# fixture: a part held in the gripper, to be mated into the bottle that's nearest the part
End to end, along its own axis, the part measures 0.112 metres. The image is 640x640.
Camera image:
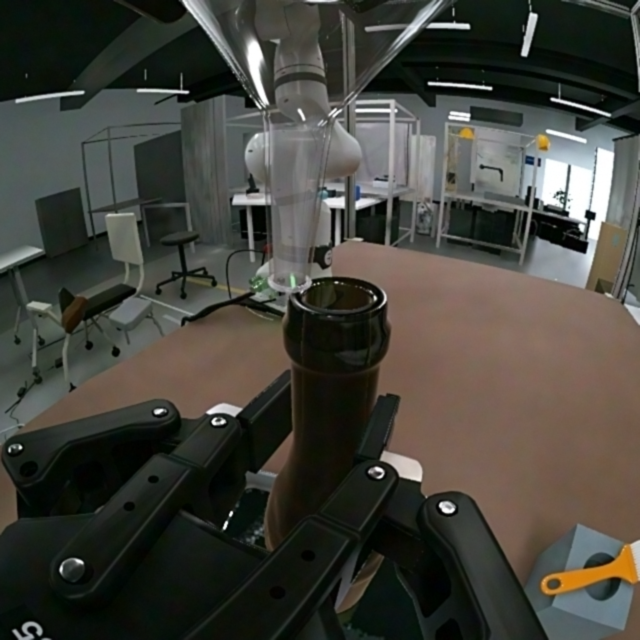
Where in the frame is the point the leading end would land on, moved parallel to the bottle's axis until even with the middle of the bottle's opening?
(290, 295)
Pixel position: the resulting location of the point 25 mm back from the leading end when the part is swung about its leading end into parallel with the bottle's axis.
(286, 194)
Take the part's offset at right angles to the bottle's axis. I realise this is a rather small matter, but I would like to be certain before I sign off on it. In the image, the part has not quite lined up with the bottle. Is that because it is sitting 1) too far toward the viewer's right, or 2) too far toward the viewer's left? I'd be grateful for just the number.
2
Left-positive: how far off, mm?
14 mm
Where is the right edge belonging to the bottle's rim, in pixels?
(372, 293)
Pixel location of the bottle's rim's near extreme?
(340, 310)
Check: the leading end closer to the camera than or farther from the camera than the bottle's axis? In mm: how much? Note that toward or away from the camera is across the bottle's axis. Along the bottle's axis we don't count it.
1 mm closer
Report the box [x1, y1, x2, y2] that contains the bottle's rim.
[302, 281, 372, 309]
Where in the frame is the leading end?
(289, 284)
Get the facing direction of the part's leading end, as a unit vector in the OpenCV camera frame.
[-0.08, 0.85, 0.52]
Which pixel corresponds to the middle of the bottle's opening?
(337, 294)
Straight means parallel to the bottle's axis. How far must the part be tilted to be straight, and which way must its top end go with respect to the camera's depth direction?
3 degrees, top end away from the camera
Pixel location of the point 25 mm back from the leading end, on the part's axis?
(293, 194)
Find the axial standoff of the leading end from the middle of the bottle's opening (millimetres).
4
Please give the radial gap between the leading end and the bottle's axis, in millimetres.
14
